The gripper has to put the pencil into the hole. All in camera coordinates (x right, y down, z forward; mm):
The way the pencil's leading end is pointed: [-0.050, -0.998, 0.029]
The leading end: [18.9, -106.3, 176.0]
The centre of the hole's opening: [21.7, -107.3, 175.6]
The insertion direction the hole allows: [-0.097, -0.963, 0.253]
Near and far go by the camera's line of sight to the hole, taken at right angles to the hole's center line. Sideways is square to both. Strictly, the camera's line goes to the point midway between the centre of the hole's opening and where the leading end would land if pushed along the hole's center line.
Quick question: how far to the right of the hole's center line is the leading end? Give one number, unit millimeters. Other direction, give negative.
-2.9

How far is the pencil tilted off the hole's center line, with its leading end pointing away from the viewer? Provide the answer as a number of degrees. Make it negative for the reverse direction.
-12

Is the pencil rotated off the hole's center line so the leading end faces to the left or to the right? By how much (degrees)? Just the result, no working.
Right, 6 deg
